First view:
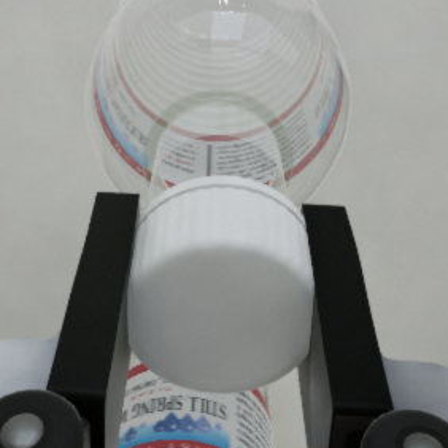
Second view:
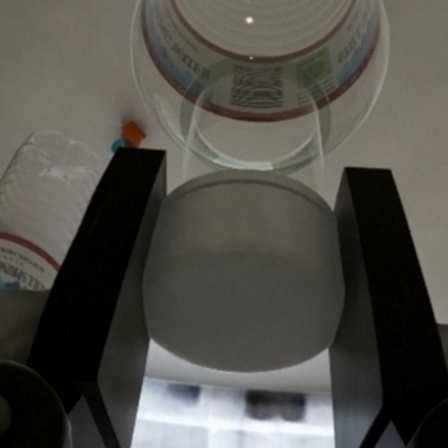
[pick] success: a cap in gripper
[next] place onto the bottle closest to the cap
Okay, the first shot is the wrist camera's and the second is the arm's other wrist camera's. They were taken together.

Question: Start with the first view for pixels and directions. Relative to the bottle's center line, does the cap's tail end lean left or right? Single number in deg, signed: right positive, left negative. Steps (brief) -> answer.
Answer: Leading end at [221, 252]
10 mm back along its center line: [220, 298]
If it were straight, that would be at [221, 293]
The difference has a component of 0.4 px left
At about 7.03 px/mm, that's 0.4 / 7.03 = 0.1 mm
Its tail end leans asin(0.1 / 10) = 1° that way, so its leading end points right
So: -1

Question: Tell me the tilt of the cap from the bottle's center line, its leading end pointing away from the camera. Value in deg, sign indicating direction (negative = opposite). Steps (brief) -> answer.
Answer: If it were straight, the cap would be seen about 33° from end-on
It's seen about 39° from end-on
Its tail end leans 39 - 33 = 6° away from the camera, so its leading end points toward the camera
So: -6

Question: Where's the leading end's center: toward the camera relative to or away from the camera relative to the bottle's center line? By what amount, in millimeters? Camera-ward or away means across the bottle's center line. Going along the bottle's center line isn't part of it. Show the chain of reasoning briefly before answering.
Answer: The first view: leading end at [221, 252], bottle at [217, 162]
The second view: leading end at [244, 244], bottle at [255, 125]
Let g be the gap along the axis, d the offset away from the first view's camera, and s the offset to the right in the first view
s ≈ 0.7 mm
In the first view it looks 13.6 mm out along the axis: 0.45 g + 0.89 d = 13.6
In the second view it looks 17.7 mm out along the axis: 0.6 g - 0.8 d + 0.01 s = 17.7
Solving: g = 29.8 mm, d = 0.2 mm
So: Away, 0.2 mm

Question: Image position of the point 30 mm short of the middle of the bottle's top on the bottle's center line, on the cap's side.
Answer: [217, 252]

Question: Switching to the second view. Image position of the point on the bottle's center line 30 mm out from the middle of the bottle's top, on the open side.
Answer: [249, 245]

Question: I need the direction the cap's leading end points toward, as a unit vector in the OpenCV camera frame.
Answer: [0.05, -0.48, 0.88]

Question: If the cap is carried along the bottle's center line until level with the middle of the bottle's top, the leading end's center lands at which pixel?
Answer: [251, 124]

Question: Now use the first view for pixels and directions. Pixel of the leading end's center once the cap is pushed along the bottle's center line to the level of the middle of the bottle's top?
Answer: [221, 163]
